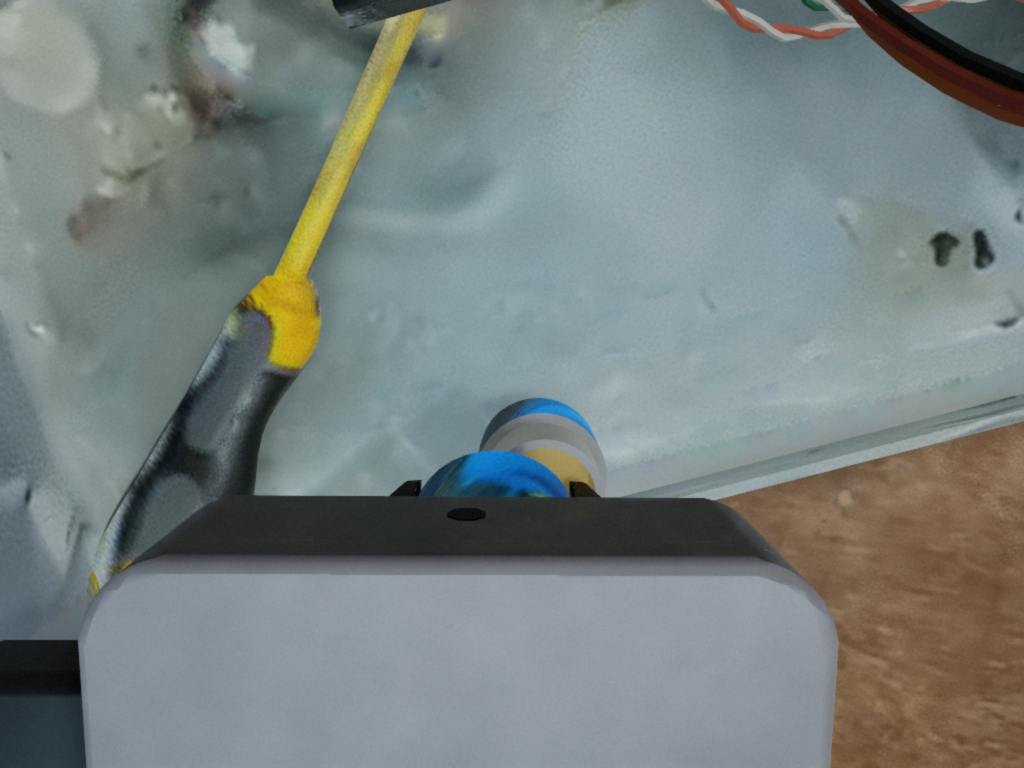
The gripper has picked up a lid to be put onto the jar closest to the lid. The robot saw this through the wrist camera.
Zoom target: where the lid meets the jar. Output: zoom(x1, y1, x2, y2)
zoom(350, 270, 710, 630)
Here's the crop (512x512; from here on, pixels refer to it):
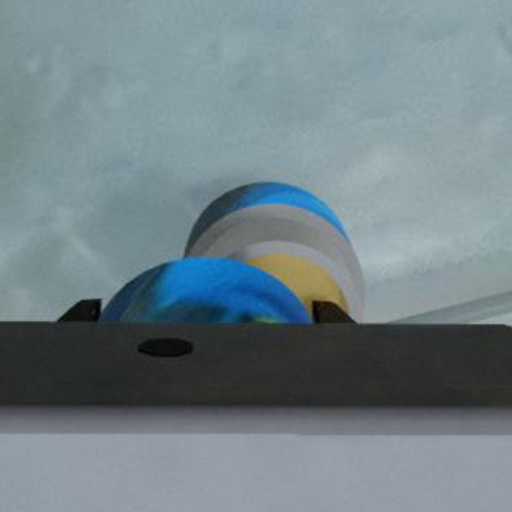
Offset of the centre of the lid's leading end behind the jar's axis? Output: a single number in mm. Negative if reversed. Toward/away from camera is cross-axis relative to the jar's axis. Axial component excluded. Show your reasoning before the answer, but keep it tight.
Leading end at [205, 356], jar at [276, 325]
Gap along the axis ≈ 11.6 mm
Pushed straight on, it lands at [206, 331]
Its miss has a component of 2.4 px away from the viewer
Scale that way ≈ 6.18 px/mm
Offset = 2.4 / 6.18 = 0.4 mm
So: 0.4
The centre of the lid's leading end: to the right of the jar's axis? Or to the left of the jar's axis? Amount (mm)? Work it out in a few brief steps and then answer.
Leading end at [205, 356], jar at [276, 325]
Gap along the axis ≈ 11.6 mm
Pushed straight on, it lands at [206, 331]
Its miss has a component of 70.4 px to the left
Scale that way ≈ 6.42 px/mm
Offset = 70.4 / 6.42 = 11.0 mm
So: Left, 11.0 mm
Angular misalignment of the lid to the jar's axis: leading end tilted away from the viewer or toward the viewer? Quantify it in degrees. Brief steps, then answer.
If it were straight, the lid would be seen about 19° from end-on
It's seen about 31° from end-on
Its rear end leans 31 - 19 = 12° away from the viewer, so its leading end points toward the viewer
So: Toward, 12 degrees
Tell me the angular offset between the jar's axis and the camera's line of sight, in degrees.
18 degrees
